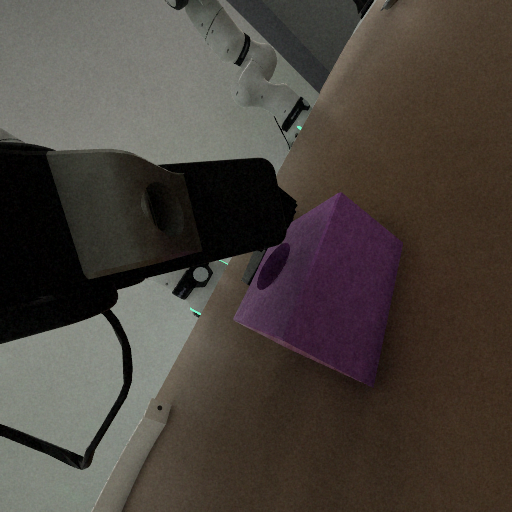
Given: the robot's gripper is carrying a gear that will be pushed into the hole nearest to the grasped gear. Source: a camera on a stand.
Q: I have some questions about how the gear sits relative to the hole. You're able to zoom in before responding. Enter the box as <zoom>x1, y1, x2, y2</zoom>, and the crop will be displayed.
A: <zoom>190, 80, 430, 320</zoom>
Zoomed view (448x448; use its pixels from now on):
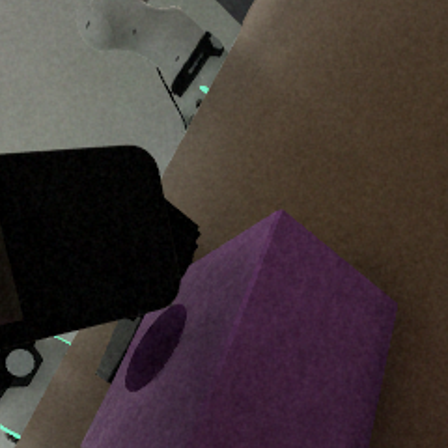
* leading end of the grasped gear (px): (163, 274)
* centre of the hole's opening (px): (154, 346)
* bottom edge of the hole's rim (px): (126, 388)
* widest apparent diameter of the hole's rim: 102 px
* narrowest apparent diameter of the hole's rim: 34 px
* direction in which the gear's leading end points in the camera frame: [0.80, 0.51, 0.32]
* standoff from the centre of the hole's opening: 10.2 mm
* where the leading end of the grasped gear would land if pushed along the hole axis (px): (208, 305)
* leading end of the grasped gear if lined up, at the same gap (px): (115, 322)
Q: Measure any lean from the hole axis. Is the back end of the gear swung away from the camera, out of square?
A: No
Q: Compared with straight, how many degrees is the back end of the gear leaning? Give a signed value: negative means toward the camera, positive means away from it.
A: -5°
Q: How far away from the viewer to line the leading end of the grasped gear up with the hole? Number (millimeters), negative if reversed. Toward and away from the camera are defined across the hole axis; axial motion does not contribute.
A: 12.2
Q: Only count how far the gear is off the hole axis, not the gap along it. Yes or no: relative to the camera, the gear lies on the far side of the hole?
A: No
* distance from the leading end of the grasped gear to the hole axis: 17.5 mm
